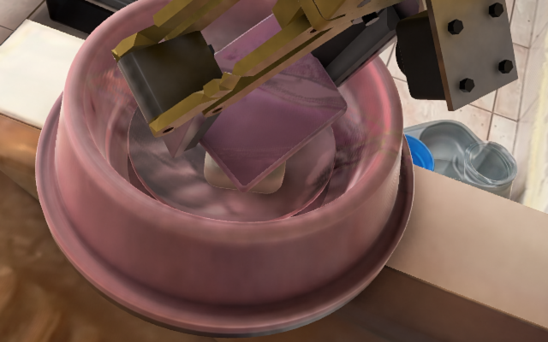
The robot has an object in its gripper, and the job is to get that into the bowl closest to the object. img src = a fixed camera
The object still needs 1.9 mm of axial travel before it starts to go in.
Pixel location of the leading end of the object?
[261, 99]

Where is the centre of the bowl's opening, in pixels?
[238, 89]

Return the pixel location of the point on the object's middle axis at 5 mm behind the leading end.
[262, 92]

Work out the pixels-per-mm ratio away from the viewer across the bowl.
1.5

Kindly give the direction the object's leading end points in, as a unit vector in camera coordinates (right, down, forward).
[-0.13, 0.57, 0.82]

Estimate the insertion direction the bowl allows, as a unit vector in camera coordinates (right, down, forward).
[-0.13, 0.56, 0.82]

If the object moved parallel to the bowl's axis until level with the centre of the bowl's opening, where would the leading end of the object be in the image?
[261, 101]

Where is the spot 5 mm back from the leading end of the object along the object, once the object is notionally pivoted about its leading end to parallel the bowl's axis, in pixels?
[262, 92]

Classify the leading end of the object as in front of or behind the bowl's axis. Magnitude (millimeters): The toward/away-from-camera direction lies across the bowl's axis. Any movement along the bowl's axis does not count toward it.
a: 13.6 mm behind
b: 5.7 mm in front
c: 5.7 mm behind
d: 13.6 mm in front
b

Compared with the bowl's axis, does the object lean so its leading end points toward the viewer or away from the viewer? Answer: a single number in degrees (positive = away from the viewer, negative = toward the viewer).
0
